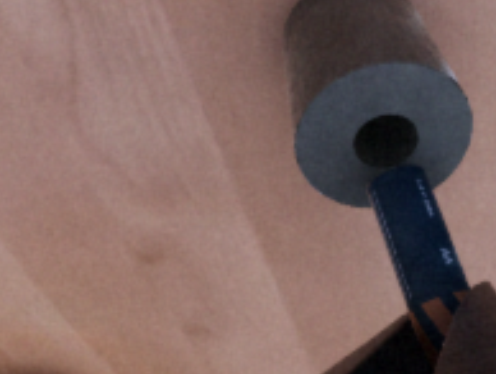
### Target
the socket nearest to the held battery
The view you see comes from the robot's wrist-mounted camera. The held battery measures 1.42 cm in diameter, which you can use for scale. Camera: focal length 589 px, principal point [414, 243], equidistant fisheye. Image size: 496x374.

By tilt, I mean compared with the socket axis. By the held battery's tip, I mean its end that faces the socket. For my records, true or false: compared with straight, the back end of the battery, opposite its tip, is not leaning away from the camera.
False
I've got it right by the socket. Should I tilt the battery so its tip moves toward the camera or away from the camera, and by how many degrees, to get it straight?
Tip away from the camera, 25.0°
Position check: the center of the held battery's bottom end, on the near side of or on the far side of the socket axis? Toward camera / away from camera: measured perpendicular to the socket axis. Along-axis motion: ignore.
far side
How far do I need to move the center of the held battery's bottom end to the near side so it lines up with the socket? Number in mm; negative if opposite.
8.0
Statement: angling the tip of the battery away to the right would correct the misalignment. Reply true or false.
true
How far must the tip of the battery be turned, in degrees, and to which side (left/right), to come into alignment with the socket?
1.7 degrees, right
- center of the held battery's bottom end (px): [395, 179]
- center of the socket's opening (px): [386, 141]
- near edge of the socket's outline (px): [377, 116]
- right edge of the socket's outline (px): [417, 131]
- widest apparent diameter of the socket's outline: 66 px
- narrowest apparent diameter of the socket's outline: 52 px
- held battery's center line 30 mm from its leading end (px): [439, 301]
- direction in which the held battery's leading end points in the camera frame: [-0.33, -0.90, 0.28]
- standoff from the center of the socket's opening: 4.2 mm
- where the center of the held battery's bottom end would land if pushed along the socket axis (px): [391, 168]
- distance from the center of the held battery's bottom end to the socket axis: 8.0 mm
